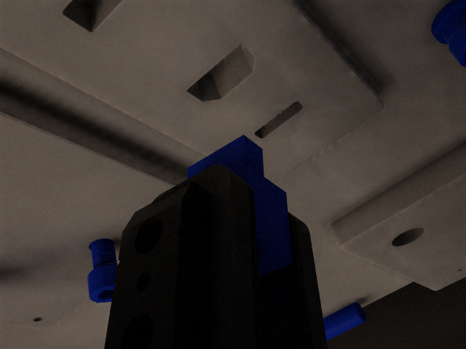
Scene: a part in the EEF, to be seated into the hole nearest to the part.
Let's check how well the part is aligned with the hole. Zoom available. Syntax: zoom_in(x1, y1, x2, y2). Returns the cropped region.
zoom_in(100, 40, 320, 260)
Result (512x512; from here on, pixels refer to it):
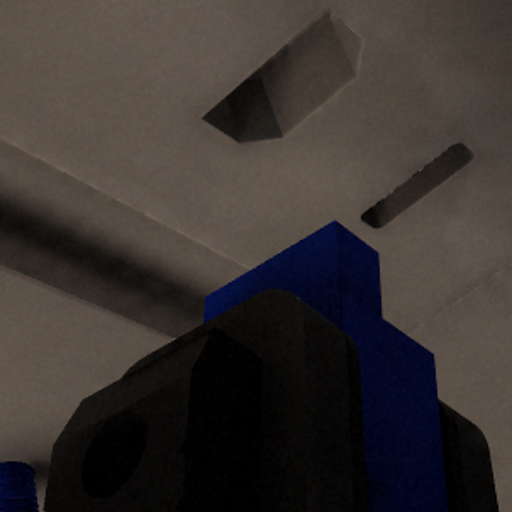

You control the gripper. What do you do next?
Tilt the part's back end 15° to the right and 4° further from the camera, pivoting on its leading end. Shift the part 6 mm to the right and 4 mm further from the camera. Then push it straight in.
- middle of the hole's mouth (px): [291, 88]
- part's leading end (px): [297, 281]
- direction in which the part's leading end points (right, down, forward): [0.00, -0.80, 0.60]
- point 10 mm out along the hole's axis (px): [316, 149]
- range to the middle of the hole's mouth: 12.3 cm
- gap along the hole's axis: 28 mm
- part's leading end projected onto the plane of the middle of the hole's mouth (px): [229, 85]
